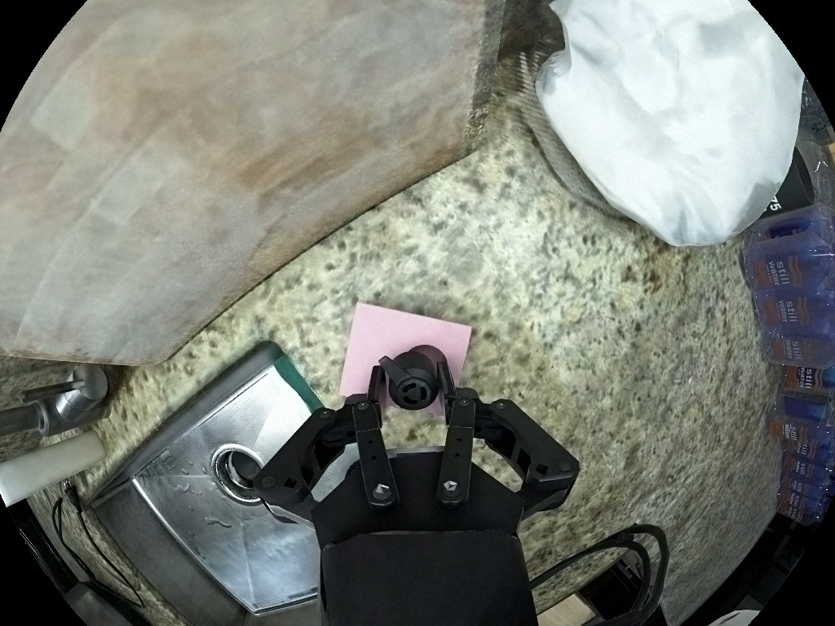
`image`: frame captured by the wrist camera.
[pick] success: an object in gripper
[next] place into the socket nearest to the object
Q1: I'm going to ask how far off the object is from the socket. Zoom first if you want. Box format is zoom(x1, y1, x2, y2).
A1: zoom(340, 310, 460, 430)
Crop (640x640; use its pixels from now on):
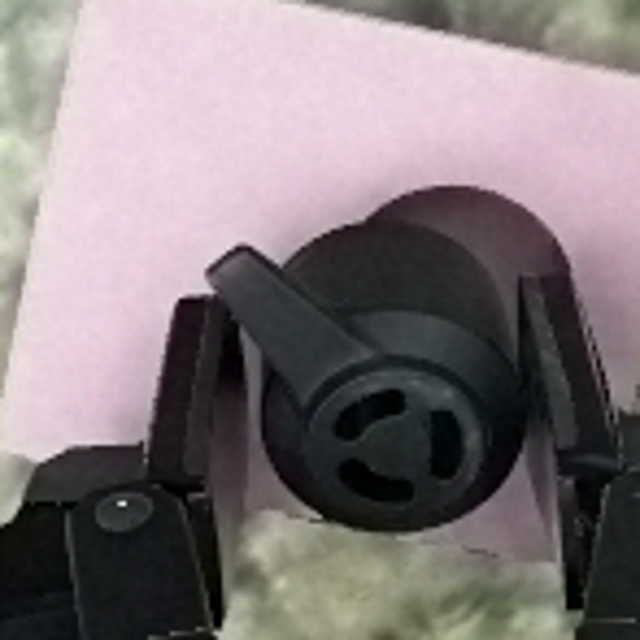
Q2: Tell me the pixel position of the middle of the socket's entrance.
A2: (454, 303)
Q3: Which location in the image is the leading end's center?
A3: (383, 329)
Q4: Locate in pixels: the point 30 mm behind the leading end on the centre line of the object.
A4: (400, 441)
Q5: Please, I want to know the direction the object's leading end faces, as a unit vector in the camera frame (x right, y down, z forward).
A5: [-0.08, -0.25, 0.97]
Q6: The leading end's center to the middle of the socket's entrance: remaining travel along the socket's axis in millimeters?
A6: Can't tell exactly from nearly end-on: about 0 to 9 mm. A side view would settle it.
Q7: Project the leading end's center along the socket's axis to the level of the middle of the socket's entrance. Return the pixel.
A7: (382, 321)
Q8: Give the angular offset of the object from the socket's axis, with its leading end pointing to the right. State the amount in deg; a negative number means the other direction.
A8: -2
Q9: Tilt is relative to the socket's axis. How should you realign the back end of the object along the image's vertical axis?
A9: Tilt it up
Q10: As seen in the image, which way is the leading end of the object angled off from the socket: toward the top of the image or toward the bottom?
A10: top
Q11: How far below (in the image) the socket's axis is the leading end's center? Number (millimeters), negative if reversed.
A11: 2.3
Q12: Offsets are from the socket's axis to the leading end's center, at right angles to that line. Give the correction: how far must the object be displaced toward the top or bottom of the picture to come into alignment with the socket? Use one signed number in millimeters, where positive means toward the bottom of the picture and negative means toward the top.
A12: -2.3 mm
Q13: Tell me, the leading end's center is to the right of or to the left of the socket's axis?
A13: Left
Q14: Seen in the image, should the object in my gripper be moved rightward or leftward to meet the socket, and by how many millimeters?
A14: Rightward, 9.4 mm
